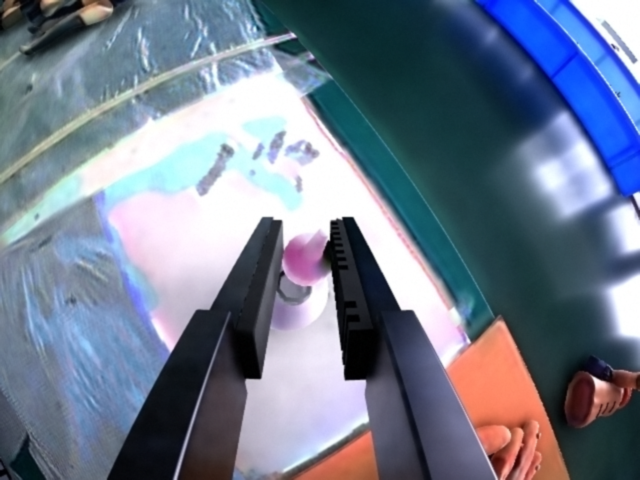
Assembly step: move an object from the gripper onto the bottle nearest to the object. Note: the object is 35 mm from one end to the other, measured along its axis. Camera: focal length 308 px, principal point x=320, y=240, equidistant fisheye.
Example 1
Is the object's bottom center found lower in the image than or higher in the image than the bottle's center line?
Higher

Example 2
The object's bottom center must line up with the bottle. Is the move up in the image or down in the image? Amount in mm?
Down, 7 mm

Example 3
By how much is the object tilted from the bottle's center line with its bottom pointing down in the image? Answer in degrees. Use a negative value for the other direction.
1

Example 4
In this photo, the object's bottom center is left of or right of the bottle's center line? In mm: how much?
Right, 4 mm
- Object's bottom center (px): x=305, y=262
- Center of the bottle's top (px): x=293, y=284
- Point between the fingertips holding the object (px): x=307, y=236
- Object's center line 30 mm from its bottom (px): x=319, y=237
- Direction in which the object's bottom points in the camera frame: [-0.16, 0.28, 0.95]
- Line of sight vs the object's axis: 14°
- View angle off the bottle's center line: 8°

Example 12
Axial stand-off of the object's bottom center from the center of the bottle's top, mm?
Can't tell exactly when looking along the axis: probably 0 to 9 mm. A look from the side would settle it.
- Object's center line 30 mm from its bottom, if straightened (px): x=320, y=238
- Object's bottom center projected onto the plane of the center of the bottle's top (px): x=305, y=263
